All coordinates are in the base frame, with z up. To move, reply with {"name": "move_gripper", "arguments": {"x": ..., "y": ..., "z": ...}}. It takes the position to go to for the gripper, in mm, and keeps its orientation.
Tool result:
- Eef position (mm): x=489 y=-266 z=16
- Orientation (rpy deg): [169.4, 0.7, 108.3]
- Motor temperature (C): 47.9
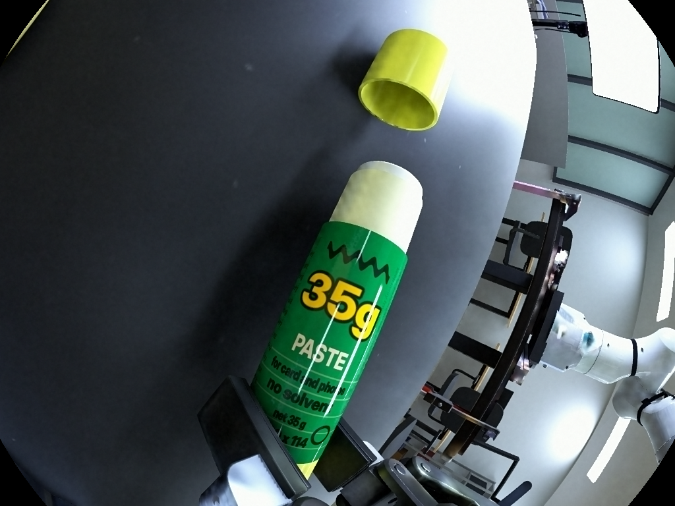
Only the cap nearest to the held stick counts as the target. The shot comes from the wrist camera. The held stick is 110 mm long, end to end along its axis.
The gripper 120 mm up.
{"name": "move_gripper", "arguments": {"x": 489, "y": -266, "z": 136}}
